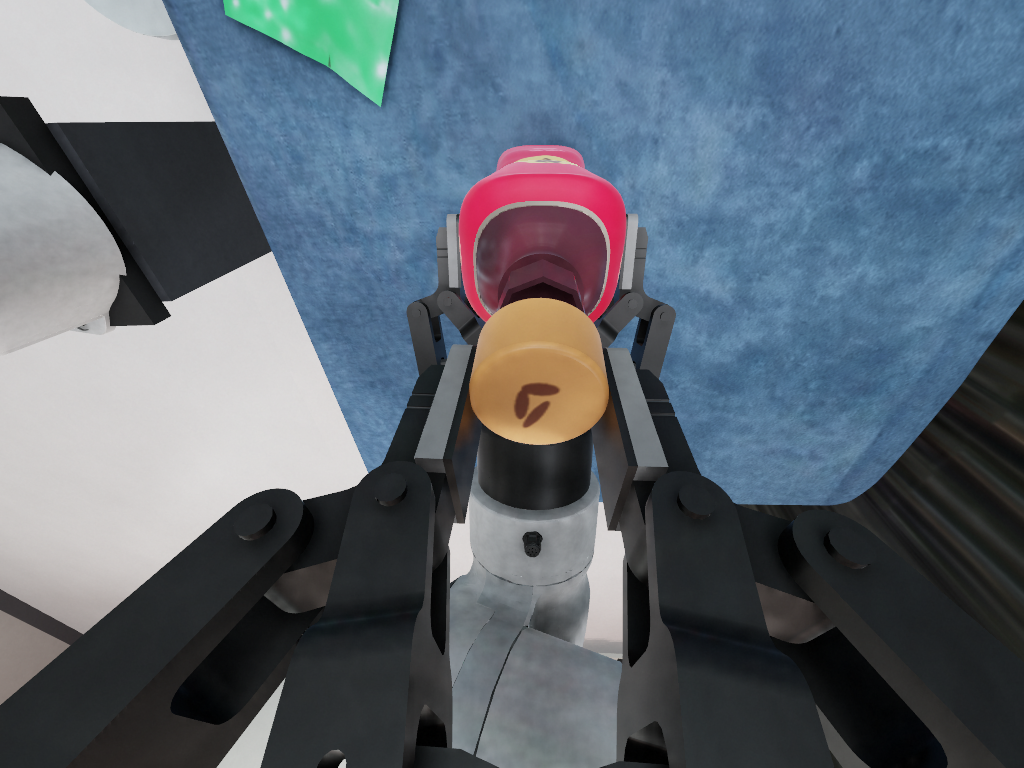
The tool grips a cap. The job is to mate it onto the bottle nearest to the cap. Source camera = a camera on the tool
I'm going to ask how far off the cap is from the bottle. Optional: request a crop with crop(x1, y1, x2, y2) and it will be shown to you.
crop(380, 250, 610, 480)
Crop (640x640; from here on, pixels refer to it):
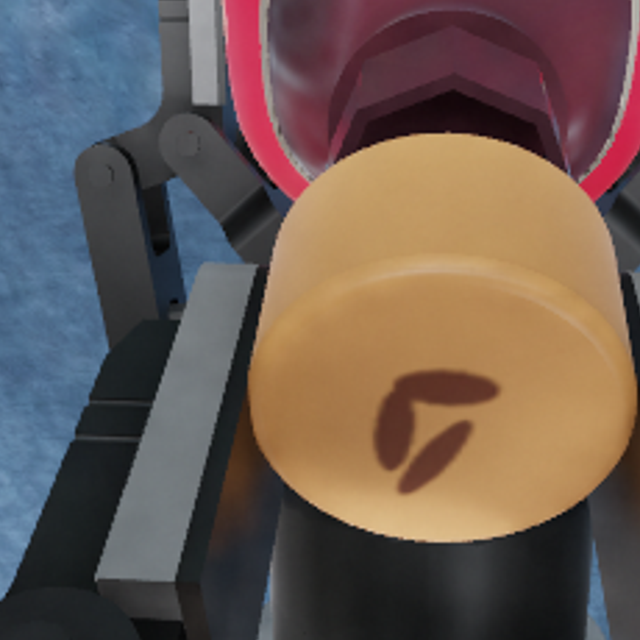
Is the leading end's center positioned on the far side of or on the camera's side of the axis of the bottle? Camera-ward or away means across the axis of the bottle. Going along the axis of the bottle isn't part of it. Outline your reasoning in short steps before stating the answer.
Leading end at (441, 284), bottle at (447, 199)
Gap along the axis ≈ 12.7 mm
Pushed straight on, it lands at (441, 218)
Its miss has a component of 18.8 px away from the camera
Scale that way ≈ 9.16 px/mm
Offset = 18.8 / 9.16 = 2.1 mm
Answer: Far side
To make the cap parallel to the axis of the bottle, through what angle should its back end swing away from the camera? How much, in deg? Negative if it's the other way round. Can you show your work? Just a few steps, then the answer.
If it were straight, the cap would be seen about 31° from end-on
It's seen about 37° from end-on
Its back end leans 37 - 31 = 6° away from the camera, so its leading end points towards the camera
Answer: -6
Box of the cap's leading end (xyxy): [272, 131, 615, 406]
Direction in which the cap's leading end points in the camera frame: [0.07, -0.67, 0.74]
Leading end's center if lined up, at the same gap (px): (448, 264)
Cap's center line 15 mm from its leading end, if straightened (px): (441, 384)
